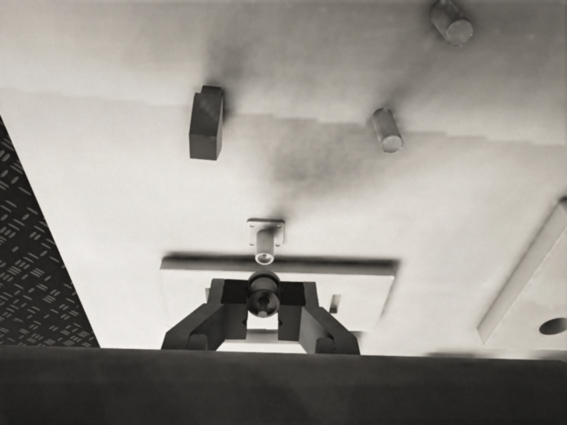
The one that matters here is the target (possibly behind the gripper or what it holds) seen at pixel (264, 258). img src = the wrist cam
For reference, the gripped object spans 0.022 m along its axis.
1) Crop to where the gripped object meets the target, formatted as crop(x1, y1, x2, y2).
crop(210, 240, 330, 360)
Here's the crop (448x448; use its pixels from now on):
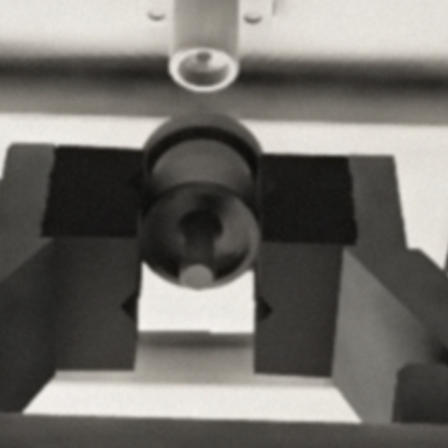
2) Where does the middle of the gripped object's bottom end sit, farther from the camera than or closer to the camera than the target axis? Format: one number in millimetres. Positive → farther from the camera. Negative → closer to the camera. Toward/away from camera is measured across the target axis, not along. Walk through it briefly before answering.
Leading end at (202, 166), target at (203, 70)
Gap along the axis ≈ 13.2 mm
Pushed straight on, it lands at (204, 78)
Its miss has a component of 8.4 px farther from the camera
Scale that way ≈ 5.53 px/mm
Offset = 8.4 / 5.53 = 1.5 mm
Answer: 1.5
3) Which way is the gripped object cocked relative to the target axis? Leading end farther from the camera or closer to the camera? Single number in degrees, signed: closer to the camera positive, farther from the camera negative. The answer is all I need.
-22
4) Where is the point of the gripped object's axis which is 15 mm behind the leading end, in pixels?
(199, 238)
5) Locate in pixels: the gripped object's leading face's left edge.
(138, 164)
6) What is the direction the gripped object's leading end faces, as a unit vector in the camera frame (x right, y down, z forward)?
[-0.02, -0.35, 0.94]
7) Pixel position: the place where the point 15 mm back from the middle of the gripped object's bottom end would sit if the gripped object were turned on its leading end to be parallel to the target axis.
(199, 277)
